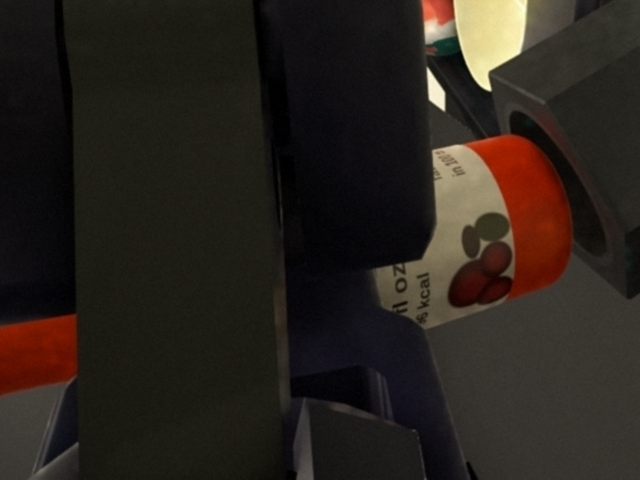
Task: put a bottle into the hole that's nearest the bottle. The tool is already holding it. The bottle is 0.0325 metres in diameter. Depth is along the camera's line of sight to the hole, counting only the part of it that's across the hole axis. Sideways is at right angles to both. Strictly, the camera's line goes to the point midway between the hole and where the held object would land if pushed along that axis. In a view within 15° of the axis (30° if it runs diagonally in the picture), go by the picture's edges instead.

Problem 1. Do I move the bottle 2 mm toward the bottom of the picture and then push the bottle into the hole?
No. That move goes the wrong way. Swing the bottle's rear end 15° toward the bottom of the picture and 18° further from the camera, pivoting on its leading end. Move the bottle 2 mm toward the top of the picture. Then push it straight in.
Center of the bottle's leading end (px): (535, 206)
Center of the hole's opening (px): (555, 183)
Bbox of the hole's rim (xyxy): [509, 110, 606, 257]
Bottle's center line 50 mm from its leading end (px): (303, 270)
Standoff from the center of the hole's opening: 6 mm
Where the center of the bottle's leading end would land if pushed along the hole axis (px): (559, 190)
